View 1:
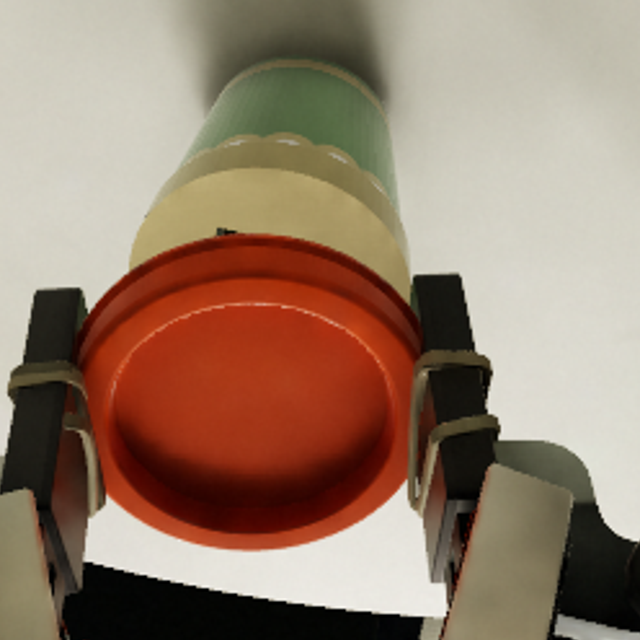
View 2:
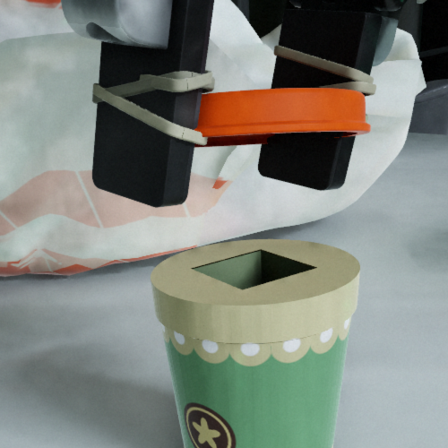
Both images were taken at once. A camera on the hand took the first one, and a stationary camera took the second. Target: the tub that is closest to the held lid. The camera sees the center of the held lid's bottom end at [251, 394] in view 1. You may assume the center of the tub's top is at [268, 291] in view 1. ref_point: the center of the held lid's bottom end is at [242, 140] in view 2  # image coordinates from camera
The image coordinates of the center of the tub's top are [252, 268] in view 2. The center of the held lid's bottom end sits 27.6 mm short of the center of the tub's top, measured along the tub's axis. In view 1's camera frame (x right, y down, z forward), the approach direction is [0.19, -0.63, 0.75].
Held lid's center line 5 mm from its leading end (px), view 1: [251, 416]
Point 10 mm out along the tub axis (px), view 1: [259, 330]
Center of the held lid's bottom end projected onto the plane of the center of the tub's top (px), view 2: [245, 264]

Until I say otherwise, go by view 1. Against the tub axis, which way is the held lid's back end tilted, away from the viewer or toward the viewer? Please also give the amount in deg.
Toward, 7°

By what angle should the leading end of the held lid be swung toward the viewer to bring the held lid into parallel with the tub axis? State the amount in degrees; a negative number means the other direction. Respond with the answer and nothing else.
7
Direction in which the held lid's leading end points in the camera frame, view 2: [0.05, 0.97, 0.26]

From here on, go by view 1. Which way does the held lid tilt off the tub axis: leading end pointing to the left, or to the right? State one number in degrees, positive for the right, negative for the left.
-8
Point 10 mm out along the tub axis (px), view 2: [251, 224]

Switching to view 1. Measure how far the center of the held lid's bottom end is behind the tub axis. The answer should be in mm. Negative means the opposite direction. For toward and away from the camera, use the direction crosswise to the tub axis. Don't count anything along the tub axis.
-3

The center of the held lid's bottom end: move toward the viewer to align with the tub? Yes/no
No

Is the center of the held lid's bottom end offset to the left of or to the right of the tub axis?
Right

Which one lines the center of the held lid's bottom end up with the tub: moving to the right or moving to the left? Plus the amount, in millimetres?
Left, 1 mm
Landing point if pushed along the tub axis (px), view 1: [275, 276]

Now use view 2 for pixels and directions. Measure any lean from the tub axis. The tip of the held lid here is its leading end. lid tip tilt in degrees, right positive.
-2

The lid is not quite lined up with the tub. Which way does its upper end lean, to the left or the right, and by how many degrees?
To the right, 2°
